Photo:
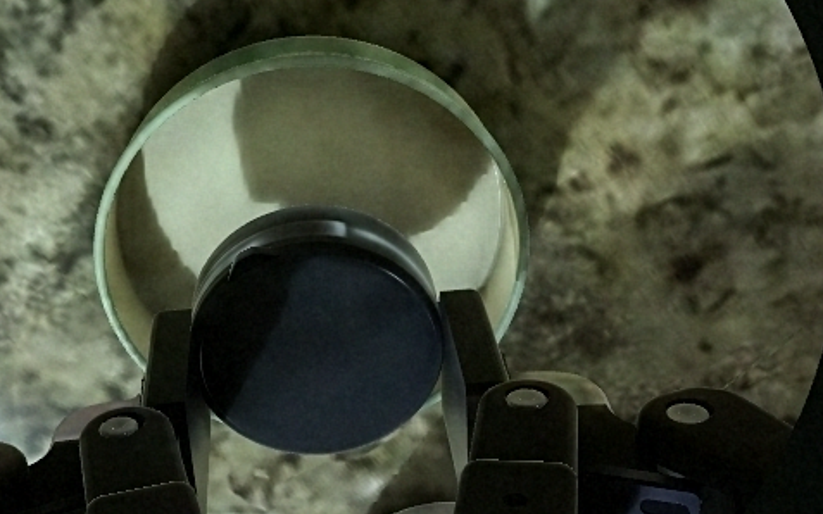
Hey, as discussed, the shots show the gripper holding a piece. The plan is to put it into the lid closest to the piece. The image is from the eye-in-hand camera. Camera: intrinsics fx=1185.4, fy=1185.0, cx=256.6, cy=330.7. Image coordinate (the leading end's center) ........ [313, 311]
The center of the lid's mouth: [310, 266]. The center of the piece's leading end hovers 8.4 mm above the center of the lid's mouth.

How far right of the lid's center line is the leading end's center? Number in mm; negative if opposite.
0.3

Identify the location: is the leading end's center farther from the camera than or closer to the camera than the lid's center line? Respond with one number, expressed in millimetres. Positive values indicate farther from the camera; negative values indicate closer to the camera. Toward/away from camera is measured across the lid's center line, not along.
3.8

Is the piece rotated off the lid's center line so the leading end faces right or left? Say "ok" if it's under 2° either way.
ok

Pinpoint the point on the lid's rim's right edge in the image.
[520, 257]

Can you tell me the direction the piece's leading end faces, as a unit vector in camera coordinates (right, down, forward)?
[0.01, -0.55, 0.83]

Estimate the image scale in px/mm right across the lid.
5.9

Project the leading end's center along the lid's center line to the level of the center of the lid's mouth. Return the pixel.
[312, 286]

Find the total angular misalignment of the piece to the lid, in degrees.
1°
